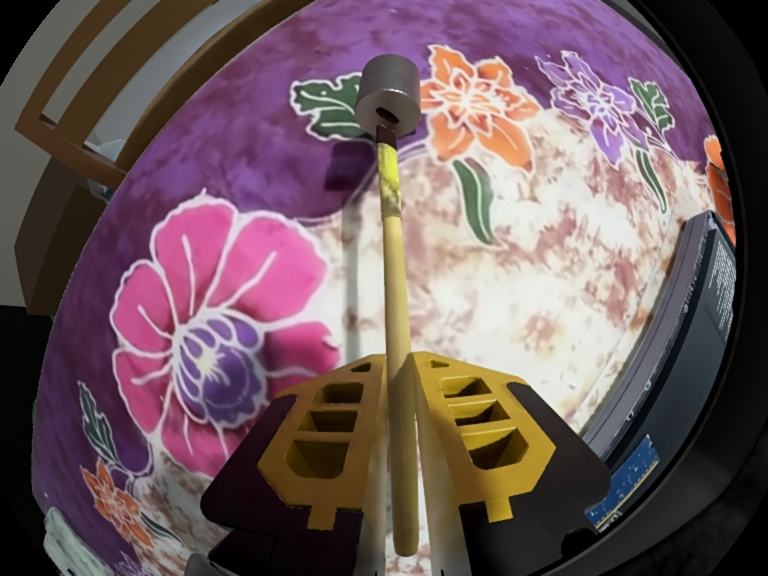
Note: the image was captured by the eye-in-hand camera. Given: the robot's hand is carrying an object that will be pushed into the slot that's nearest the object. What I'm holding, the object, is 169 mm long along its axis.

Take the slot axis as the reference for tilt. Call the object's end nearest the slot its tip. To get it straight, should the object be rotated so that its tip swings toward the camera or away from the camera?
Away from the camera
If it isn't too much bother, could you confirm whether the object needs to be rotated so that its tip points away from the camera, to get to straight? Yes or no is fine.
Yes
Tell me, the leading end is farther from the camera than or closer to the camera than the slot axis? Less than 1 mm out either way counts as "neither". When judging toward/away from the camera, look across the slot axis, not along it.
Farther
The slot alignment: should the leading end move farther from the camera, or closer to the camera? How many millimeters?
6.0 mm closer
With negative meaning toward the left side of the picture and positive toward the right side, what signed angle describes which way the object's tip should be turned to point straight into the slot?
+6°
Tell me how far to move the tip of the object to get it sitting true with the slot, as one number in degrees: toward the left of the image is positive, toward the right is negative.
-6°
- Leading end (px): [385, 128]
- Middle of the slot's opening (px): [387, 115]
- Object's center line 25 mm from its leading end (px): [389, 180]
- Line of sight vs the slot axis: 40 degrees
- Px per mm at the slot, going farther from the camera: 1.8
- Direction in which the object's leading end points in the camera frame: [-0.05, -0.99, 0.16]
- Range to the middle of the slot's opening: 12.4 cm
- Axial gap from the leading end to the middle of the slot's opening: 1.6 mm
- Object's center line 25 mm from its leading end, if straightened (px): [381, 175]
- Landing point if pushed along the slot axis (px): [386, 126]
